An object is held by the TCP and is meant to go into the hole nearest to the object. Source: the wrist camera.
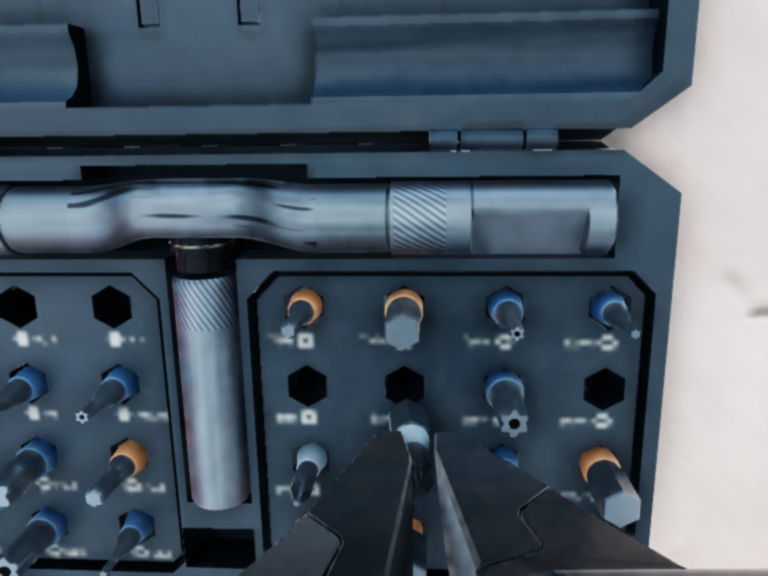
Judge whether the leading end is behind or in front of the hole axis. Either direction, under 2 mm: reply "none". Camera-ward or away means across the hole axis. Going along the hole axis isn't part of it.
behind

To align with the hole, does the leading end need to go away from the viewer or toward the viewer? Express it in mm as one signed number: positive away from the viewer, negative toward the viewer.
-4

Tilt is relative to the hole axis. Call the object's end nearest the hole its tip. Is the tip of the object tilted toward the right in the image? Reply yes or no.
no

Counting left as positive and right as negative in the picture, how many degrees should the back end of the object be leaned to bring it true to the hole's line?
5.9°
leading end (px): (406, 415)
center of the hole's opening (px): (404, 387)
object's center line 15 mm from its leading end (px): (413, 456)
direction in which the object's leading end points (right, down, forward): [-0.04, -0.24, 0.97]
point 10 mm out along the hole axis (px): (403, 409)
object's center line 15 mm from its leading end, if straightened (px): (404, 456)
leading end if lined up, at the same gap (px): (404, 393)
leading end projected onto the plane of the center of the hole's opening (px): (407, 409)
